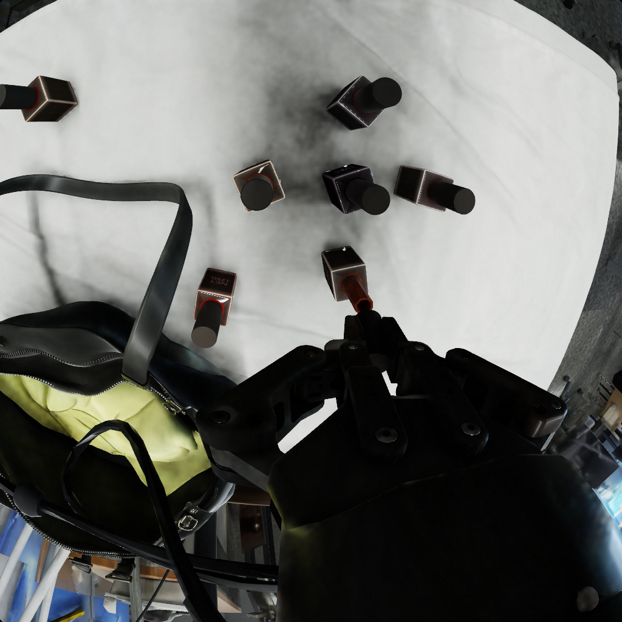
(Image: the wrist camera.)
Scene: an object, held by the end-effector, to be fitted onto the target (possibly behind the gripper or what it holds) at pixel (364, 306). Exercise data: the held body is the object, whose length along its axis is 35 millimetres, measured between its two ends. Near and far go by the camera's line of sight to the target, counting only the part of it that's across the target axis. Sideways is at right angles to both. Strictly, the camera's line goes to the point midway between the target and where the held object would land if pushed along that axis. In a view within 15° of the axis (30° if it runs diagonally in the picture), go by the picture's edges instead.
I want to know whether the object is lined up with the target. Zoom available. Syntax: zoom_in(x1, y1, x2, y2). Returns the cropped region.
zoom_in(310, 260, 430, 380)
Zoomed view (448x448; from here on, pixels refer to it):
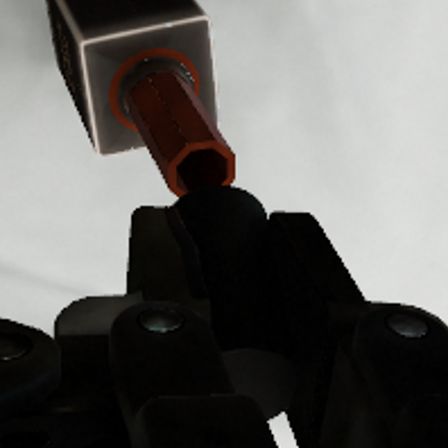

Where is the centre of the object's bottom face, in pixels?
[215, 225]

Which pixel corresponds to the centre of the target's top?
[202, 172]

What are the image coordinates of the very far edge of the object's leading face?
[235, 260]

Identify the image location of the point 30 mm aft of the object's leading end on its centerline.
[236, 365]

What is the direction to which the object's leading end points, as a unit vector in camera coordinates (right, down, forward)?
[0.04, -0.62, 0.78]

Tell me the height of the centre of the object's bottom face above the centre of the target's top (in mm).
16.1 mm

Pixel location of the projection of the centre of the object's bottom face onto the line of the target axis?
[230, 222]

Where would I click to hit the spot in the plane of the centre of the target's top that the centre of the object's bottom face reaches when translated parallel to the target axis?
[187, 175]

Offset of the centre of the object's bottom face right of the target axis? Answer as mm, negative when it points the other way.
-2.4

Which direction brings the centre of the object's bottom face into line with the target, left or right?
Right

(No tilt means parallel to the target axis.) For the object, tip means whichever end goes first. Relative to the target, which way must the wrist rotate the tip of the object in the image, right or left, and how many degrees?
Left, 13 degrees

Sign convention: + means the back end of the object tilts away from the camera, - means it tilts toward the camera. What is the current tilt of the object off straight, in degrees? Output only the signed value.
+2

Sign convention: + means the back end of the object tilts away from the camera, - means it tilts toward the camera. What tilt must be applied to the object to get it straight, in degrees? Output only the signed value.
-2

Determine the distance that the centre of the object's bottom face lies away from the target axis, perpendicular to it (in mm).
2.6 mm
